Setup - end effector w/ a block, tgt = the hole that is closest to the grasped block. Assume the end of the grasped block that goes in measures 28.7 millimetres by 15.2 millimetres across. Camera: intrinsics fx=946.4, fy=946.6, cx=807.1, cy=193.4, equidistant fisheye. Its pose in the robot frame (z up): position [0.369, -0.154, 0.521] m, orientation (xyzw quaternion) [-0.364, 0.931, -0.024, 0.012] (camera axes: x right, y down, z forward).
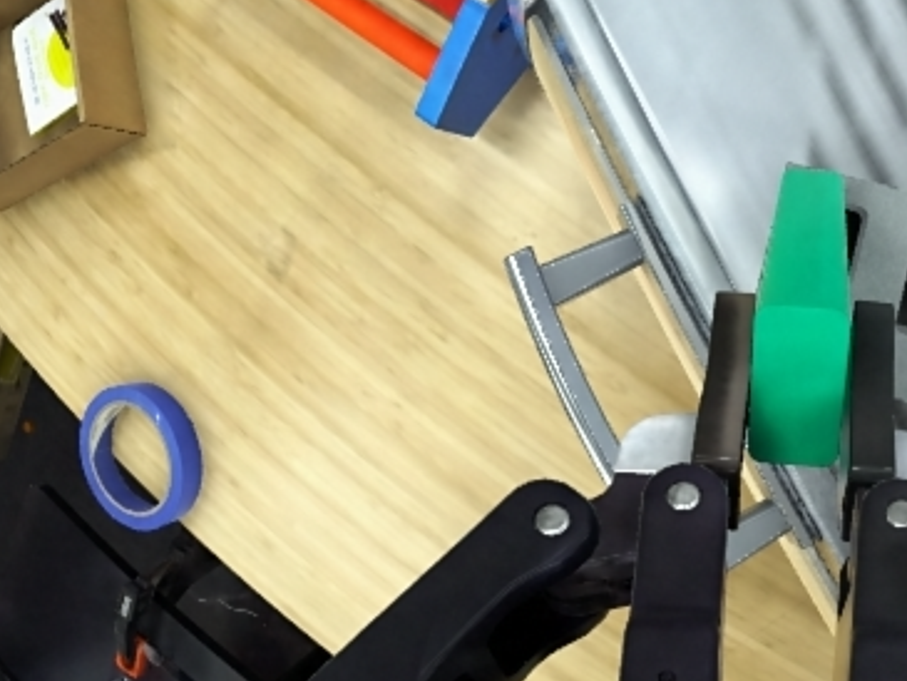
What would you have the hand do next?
Swing the block's rear end 18° up in the image, pivoting on its leading end. Turn it 9° clockwise, as seen from its rear end. Move the block 4.6 mm right and 8.0 mm down in the image. Then push it straight in.
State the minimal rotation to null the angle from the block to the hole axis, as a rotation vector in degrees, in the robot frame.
[14, 12, 0]
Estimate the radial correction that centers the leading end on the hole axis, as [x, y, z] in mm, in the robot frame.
[-8.8, 2.8, 0.0]
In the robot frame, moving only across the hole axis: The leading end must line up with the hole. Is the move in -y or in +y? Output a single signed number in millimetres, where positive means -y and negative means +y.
-2.8
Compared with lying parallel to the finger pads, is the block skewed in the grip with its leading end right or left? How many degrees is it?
Right, 1°
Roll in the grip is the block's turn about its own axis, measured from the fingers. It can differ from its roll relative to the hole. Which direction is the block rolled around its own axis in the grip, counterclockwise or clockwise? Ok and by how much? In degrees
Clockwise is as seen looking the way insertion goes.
Counterclockwise, 1°
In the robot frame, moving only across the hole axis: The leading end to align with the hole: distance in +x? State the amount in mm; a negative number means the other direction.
-8.8
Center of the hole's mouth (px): (827, 257)
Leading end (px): (809, 225)
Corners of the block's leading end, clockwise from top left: (782, 167), (844, 172), (835, 281), (775, 277)
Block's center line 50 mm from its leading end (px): (803, 299)
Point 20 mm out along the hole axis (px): (828, 258)
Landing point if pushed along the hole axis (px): (809, 226)
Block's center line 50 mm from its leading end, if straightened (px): (808, 220)
